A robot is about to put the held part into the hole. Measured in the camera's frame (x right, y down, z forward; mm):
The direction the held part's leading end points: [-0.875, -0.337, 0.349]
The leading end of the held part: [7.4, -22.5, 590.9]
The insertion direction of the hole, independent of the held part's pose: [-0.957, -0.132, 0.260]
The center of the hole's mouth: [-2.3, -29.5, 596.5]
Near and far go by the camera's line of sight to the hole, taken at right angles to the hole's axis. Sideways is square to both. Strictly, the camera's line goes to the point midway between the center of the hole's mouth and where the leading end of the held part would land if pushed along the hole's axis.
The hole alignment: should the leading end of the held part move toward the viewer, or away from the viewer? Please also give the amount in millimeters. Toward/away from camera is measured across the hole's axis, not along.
2.9 mm away
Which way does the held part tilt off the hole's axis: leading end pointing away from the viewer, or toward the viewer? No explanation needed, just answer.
away
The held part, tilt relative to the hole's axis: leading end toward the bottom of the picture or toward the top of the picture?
up
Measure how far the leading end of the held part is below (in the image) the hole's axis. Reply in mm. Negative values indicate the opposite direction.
5.5
